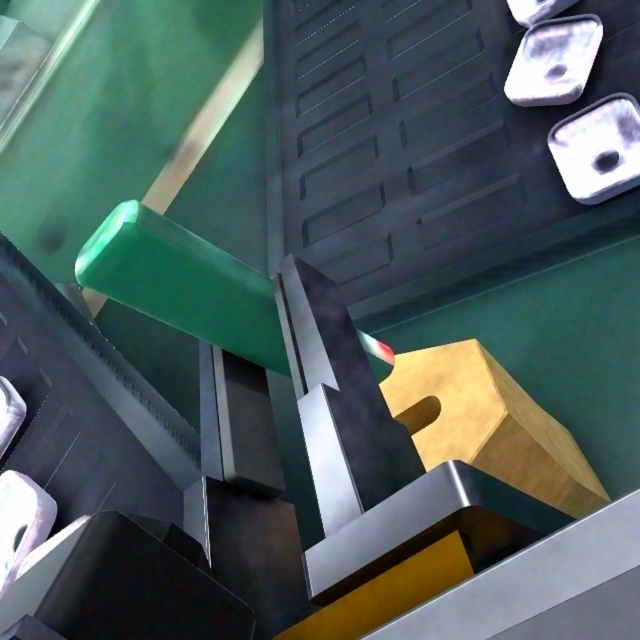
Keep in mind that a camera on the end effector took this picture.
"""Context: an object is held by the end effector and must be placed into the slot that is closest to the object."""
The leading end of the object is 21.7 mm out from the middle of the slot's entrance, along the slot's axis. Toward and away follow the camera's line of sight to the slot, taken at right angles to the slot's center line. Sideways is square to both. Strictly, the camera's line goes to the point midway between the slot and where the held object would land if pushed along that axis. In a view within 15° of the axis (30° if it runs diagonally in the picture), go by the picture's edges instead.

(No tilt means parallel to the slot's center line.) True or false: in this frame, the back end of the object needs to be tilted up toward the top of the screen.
True
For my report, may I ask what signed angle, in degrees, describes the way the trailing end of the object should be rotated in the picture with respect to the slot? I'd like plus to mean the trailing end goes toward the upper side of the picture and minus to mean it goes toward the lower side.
+10°
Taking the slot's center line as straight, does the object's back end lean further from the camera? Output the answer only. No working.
No
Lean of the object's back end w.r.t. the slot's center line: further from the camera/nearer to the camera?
Nearer
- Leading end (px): (368, 376)
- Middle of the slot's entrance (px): (410, 421)
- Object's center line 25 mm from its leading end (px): (307, 345)
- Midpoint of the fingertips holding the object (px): (266, 313)
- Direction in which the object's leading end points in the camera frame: [0.67, 0.38, 0.64]
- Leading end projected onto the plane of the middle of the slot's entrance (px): (414, 416)
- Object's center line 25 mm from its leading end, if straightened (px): (309, 324)
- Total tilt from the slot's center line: 16 deg
